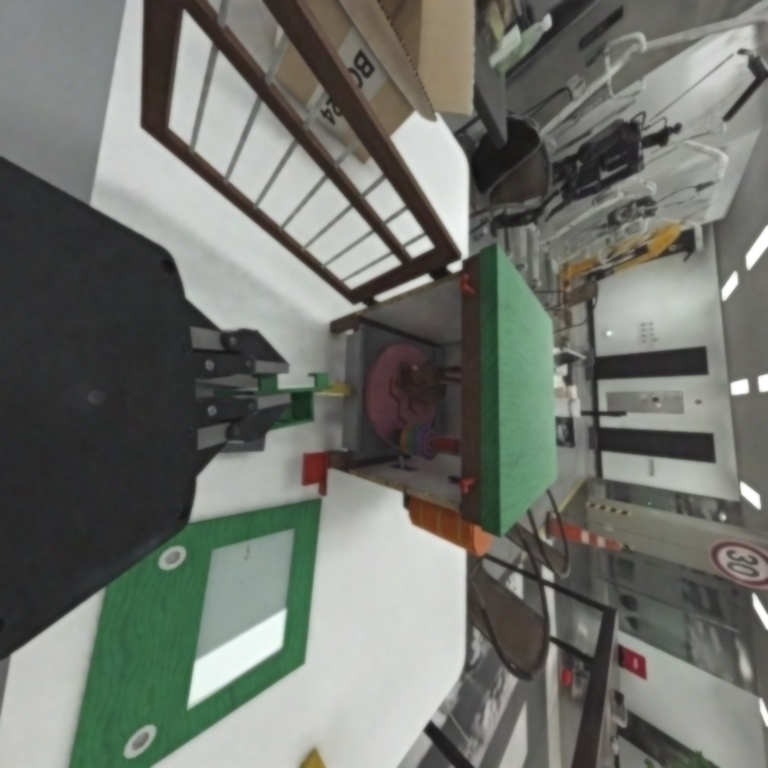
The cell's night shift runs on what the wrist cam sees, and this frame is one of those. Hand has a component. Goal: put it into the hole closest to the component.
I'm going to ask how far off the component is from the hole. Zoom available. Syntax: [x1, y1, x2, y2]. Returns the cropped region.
[10, 210, 350, 550]
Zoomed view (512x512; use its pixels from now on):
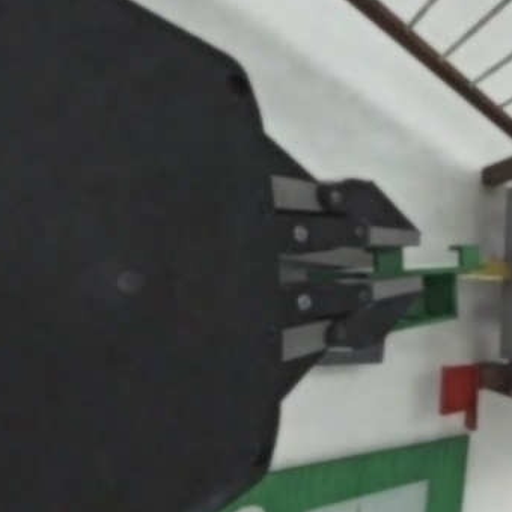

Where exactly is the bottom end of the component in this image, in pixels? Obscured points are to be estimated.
(373, 296)

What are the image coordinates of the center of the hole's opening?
(295, 294)

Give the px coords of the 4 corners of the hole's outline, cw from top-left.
(215, 249), (369, 269), (360, 329), (199, 326)

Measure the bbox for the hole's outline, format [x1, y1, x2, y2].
[199, 249, 369, 329]

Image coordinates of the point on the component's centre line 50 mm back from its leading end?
(433, 300)

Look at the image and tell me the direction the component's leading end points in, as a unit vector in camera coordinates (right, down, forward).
[-0.83, 0.01, 0.55]

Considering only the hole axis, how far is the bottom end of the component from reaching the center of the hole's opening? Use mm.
Can't tell exactly when looking along the axis: about 13 to 39 mm. A side view would settle it.

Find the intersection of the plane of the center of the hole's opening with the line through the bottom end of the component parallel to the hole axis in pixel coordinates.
(357, 295)

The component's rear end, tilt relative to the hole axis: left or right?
right

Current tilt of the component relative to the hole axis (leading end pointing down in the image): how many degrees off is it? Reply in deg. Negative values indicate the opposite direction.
-1

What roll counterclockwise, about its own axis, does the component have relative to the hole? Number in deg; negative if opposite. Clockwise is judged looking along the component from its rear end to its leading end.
11

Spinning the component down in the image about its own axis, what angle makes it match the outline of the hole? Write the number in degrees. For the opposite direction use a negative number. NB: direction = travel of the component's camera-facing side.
-11

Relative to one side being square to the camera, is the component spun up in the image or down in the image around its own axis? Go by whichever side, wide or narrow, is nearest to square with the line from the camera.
down
